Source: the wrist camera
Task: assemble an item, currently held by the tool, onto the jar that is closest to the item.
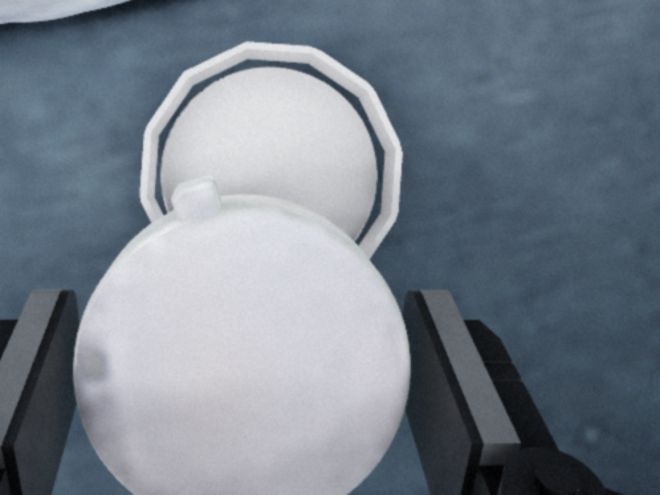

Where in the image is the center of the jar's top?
(270, 173)
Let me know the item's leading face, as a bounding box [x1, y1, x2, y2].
[89, 194, 392, 485]
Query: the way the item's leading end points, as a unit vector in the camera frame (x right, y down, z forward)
[-0.03, -0.13, 0.99]
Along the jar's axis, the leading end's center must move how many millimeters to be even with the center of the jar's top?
Hard to tell from nearly end-on: about 11 to 25 mm. A side view would settle it.
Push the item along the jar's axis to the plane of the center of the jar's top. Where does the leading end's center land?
(243, 329)
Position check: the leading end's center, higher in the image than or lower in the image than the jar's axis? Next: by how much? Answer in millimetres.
lower, 29.8 mm
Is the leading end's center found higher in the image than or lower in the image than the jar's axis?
lower
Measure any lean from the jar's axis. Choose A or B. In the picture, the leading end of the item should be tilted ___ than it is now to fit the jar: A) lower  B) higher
A
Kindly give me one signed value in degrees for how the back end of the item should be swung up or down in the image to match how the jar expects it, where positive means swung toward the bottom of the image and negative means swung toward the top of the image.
-9°
